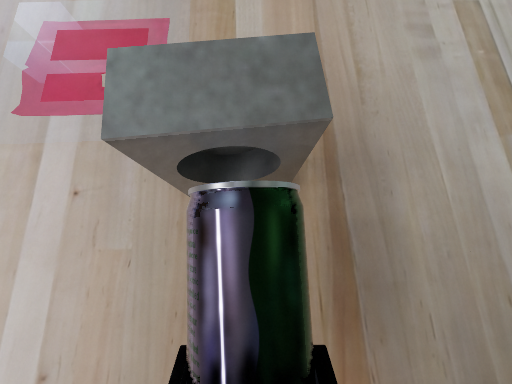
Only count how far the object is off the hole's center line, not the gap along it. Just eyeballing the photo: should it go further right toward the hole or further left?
It should go further left.

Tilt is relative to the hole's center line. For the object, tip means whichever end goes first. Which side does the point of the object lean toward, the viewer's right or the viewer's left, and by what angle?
The viewer's right, 3°

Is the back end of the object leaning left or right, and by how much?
Left, 3°

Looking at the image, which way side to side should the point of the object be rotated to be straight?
Left

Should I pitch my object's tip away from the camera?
Yes.

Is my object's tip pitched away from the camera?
No.

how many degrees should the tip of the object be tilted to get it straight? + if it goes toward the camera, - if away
-7°

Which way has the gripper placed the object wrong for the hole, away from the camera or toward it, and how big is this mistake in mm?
Toward the camera, 15.7 mm.
